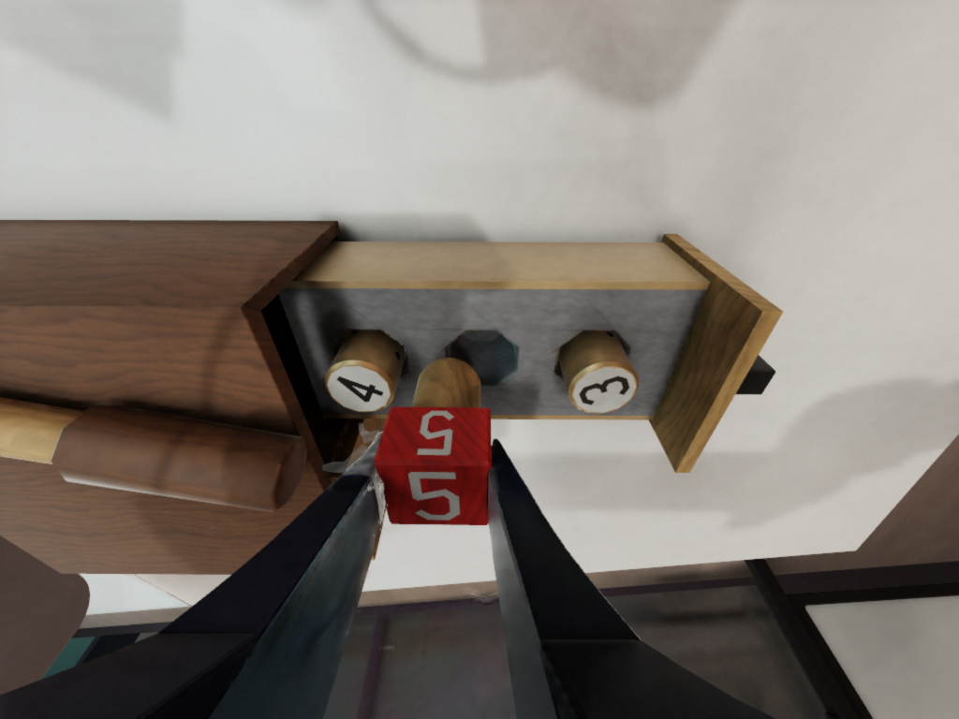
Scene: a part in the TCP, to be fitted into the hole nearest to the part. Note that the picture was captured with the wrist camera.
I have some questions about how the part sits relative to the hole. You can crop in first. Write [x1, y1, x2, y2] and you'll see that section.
[340, 320, 590, 570]
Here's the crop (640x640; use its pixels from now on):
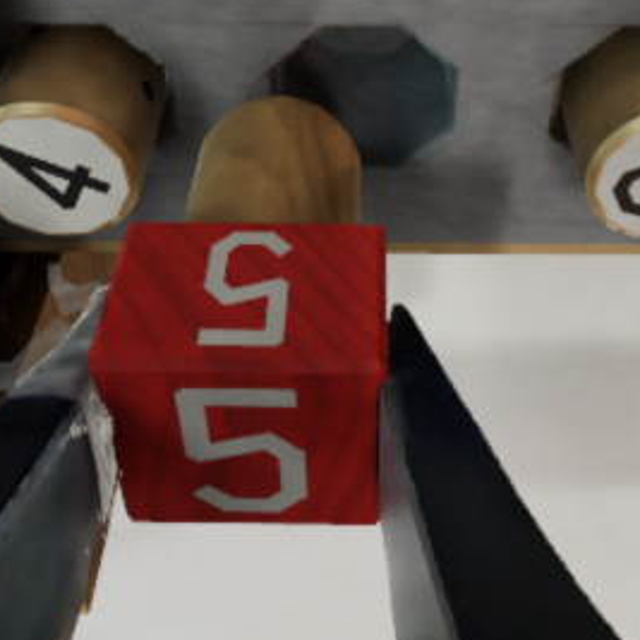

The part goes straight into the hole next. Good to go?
Not yet. Move the part 12.1 mm right and 4.5 mm toward the camera. Then slide it straight in.

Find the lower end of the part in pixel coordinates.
[282, 151]

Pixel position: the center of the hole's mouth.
[363, 102]

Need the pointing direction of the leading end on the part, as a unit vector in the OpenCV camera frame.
[0.01, -0.59, 0.80]

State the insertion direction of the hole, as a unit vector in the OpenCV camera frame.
[0.01, -0.60, 0.80]

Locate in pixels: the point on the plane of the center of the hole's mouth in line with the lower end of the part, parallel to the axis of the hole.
[285, 120]
